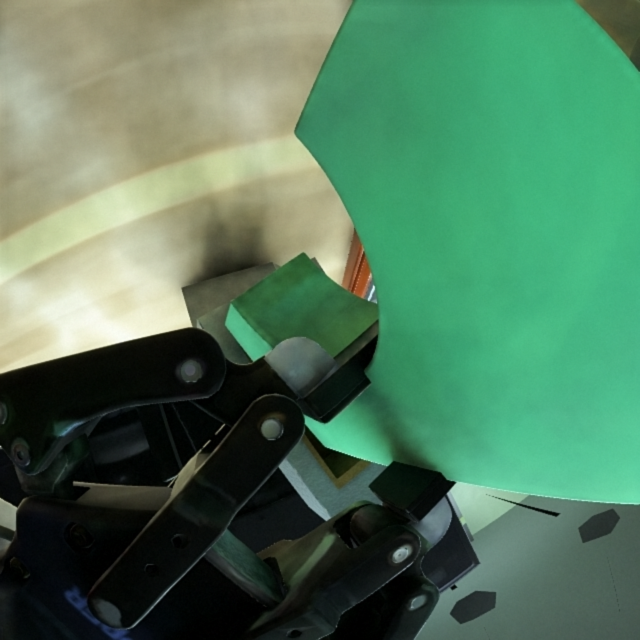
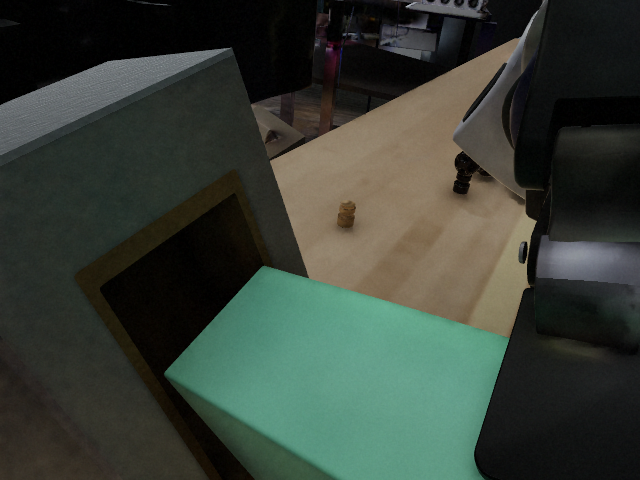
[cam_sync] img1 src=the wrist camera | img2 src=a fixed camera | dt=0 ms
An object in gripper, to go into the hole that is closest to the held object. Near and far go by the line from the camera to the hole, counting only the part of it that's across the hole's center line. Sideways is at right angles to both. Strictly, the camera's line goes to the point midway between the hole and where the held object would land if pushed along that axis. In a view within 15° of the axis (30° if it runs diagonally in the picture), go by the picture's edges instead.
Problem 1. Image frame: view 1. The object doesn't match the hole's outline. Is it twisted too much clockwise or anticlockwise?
anticlockwise
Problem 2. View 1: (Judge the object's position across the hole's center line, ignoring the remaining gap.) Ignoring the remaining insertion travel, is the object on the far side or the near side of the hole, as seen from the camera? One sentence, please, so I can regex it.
It is on the near side.
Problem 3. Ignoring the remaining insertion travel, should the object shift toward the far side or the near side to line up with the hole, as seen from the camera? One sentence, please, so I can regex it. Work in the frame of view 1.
It should shift toward the far side.
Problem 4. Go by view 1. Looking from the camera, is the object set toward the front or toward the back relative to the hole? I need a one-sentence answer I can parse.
It is set toward the front.
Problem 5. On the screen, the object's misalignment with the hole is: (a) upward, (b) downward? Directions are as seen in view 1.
(a) upward
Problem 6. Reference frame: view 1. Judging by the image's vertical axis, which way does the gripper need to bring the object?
Down
